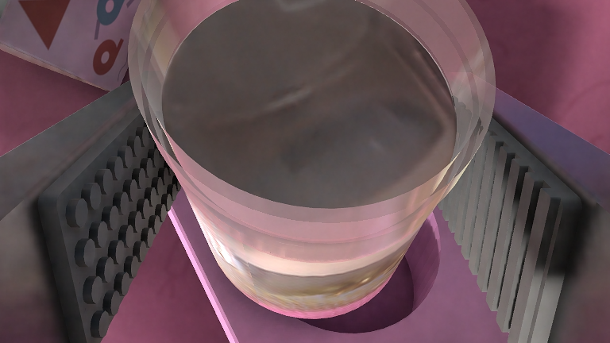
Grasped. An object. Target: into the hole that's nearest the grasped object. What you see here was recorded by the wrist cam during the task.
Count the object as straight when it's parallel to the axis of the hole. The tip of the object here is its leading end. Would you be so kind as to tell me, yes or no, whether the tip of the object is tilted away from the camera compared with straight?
Yes
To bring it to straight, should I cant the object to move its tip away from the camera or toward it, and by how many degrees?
Tip toward the camera, 6°
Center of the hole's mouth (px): [339, 226]
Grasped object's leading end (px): [303, 211]
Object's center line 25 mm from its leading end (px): [305, 165]
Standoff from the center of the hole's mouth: 7 mm
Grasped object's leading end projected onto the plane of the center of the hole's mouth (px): [303, 225]
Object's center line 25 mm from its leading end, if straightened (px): [306, 155]
